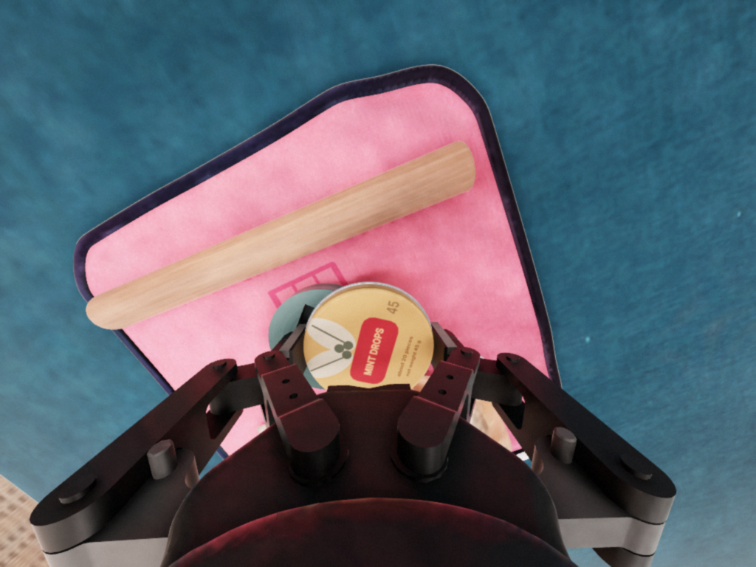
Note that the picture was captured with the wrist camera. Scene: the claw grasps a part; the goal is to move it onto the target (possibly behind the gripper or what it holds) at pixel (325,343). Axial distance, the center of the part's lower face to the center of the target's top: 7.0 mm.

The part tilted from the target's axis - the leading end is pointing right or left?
Left
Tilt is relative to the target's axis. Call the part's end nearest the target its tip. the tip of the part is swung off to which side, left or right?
left
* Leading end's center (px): (369, 342)
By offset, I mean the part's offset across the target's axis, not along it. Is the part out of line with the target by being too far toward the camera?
Yes
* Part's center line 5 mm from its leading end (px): (369, 347)
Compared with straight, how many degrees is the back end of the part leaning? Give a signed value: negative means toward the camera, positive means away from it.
-2°
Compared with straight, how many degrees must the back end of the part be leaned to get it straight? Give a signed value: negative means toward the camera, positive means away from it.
+2°
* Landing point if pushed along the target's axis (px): (369, 337)
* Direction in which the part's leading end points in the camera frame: [-0.04, -0.27, 0.96]
